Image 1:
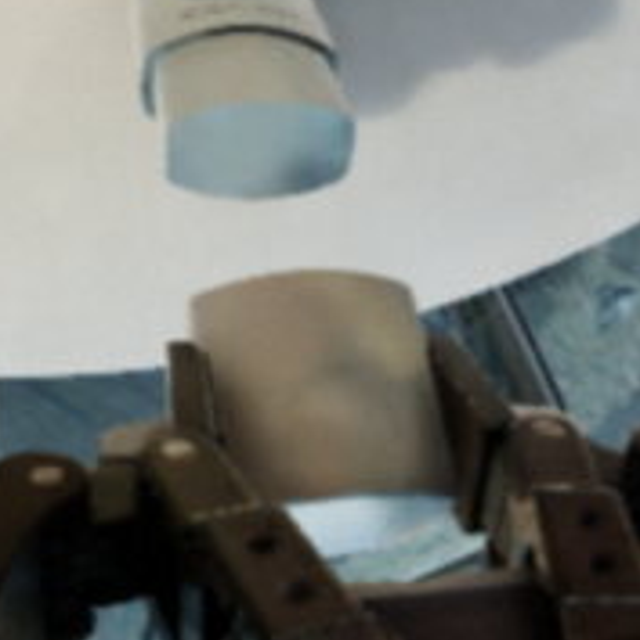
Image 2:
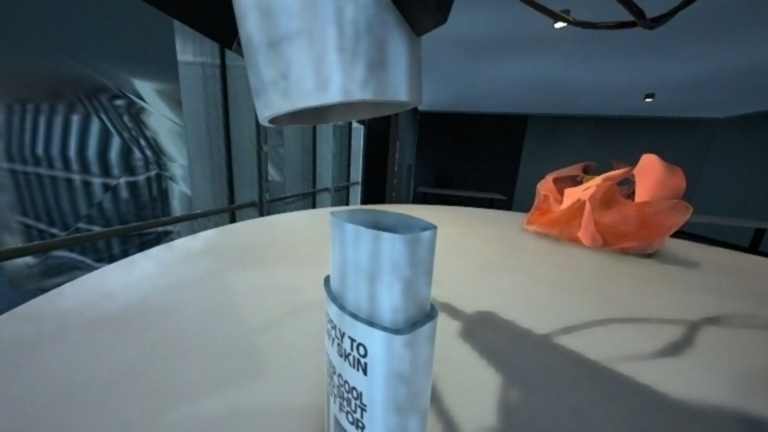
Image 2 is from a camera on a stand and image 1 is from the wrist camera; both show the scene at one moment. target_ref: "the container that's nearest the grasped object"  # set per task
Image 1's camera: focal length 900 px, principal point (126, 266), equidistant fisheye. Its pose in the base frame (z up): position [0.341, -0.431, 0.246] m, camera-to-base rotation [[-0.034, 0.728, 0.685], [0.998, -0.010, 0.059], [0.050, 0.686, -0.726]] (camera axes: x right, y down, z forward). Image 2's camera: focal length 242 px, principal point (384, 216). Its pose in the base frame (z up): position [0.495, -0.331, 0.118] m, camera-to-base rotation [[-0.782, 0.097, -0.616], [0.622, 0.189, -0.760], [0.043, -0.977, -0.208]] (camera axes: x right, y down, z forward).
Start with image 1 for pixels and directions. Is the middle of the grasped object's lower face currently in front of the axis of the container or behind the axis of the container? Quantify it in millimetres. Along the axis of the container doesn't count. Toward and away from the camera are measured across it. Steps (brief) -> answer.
Image 1: leading end at (298, 314), container at (260, 152)
Image 2: leading end at (332, 118), container at (378, 217)
Let g be the gap along the axis, d the offset away from image 1's camera, and s the offset to the right in image 1
s ≈ -1.1 mm
In image 1 it looks 32.7 mm out along the axis: 0.61 g + 0.79 d = 32.7
In image 2 it looks 23.2 mm out along the axis: 0.98 g - 0.18 d - 0.12 s = 23.2
Solving: g = 27.3 mm, d = 20.3 mm
So: behind, 20.3 mm

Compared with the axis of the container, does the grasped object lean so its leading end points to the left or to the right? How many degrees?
right, 4°

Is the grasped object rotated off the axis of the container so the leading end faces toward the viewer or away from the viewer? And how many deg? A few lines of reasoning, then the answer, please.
If it were straight, the grasped object would be seen about 48° from end-on
It's seen about 56° from end-on
Its back end leans 56 - 48 = 8° away from the viewer, so its leading end points toward the viewer
So: toward, 8°
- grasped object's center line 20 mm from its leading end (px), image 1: (312, 403)
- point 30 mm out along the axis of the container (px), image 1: (288, 251)
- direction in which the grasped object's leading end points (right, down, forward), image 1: [-0.03, -0.79, 0.61]
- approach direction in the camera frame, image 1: [-0.05, -0.69, 0.73]
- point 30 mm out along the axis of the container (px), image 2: (381, 120)
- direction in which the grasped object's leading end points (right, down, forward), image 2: [0.09, 0.95, 0.29]
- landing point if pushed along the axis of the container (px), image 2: (332, 229)
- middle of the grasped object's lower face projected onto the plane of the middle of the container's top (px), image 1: (275, 224)

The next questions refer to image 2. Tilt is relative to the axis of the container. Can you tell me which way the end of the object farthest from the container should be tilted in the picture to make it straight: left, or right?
Right

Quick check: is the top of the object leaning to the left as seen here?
Yes.
